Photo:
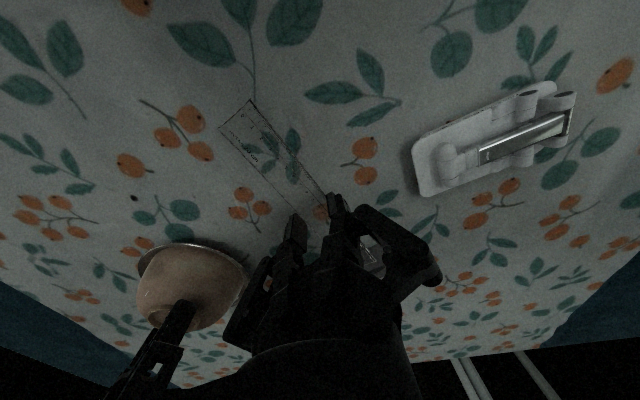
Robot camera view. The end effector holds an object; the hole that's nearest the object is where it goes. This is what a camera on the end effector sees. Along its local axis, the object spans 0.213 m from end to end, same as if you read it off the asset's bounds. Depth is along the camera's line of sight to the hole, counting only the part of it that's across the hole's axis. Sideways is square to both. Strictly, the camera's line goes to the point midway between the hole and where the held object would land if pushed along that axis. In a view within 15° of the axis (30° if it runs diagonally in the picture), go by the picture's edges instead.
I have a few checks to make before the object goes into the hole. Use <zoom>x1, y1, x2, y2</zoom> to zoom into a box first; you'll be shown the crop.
<zoom>310, 190, 420, 300</zoom>
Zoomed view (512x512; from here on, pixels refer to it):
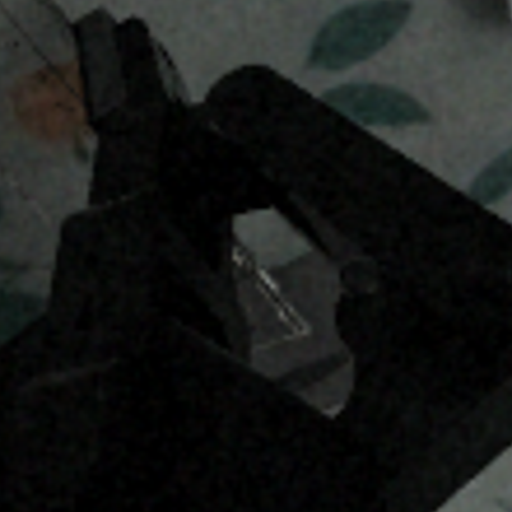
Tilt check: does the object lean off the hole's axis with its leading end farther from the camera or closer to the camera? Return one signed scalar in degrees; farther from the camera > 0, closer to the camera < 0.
1
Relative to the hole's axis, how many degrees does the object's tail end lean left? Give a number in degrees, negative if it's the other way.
1
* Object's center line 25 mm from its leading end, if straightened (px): (205, 300)
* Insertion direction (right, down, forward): [0.55, 0.70, 0.45]
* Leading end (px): (248, 352)
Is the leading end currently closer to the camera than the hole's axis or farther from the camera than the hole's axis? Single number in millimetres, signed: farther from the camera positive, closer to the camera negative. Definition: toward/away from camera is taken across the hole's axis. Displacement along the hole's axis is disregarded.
13
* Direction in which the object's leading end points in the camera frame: [0.56, 0.68, 0.47]
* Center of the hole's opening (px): (278, 388)
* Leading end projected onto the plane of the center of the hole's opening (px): (251, 355)
